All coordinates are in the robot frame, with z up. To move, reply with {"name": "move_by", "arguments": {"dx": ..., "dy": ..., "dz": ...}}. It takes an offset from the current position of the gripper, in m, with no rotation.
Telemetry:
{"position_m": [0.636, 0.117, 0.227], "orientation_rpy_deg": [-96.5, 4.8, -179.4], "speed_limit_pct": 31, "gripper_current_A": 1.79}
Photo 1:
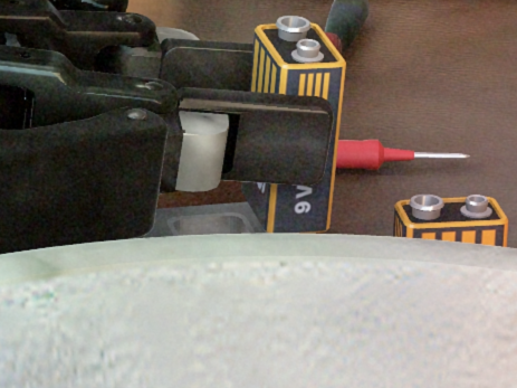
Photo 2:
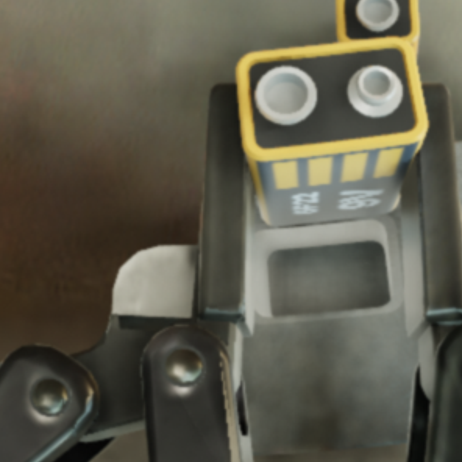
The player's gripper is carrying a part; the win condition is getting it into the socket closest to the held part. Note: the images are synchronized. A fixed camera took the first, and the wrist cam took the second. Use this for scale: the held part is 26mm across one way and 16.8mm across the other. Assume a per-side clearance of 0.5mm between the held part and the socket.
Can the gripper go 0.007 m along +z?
{"name": "move_by", "arguments": {"dx": 0.000, "dy": 0.000, "dz": 0.007}}
